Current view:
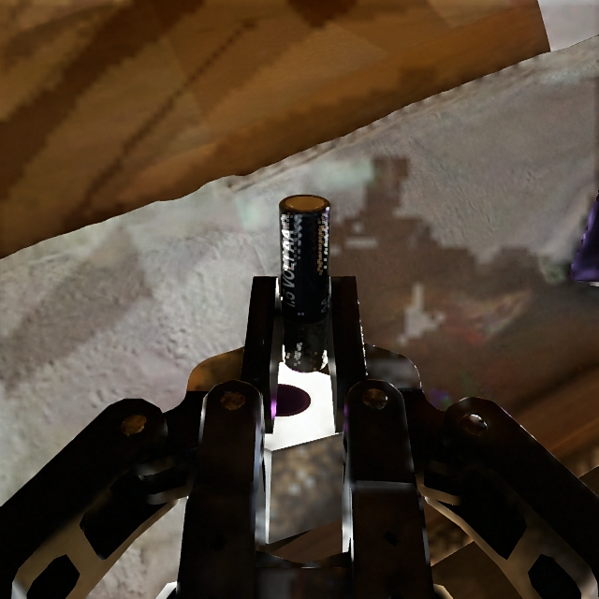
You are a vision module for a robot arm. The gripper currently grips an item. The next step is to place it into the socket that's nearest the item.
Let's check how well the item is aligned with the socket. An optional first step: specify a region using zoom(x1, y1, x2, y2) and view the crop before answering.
zoom(180, 230, 460, 510)
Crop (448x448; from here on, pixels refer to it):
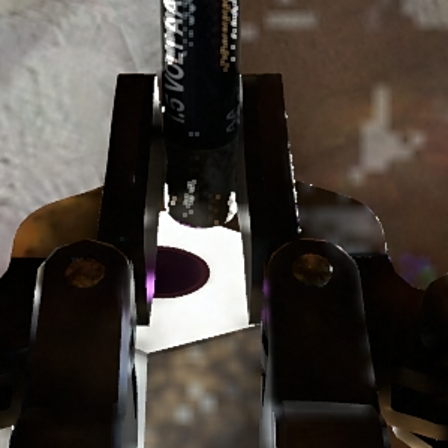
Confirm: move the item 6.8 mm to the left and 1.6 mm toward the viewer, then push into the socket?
Not yet. Tilt the item's tail end 10.7° away from the viewer, pivoting on its leading end. Then make that move, and push it straight in.
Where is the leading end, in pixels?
(201, 212)
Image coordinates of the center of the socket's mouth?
(161, 270)
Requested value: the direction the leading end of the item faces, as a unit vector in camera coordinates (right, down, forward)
[-0.02, 0.87, 0.50]
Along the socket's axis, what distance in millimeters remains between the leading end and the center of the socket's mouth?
11.7 mm
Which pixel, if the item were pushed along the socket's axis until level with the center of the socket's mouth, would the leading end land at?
(198, 268)
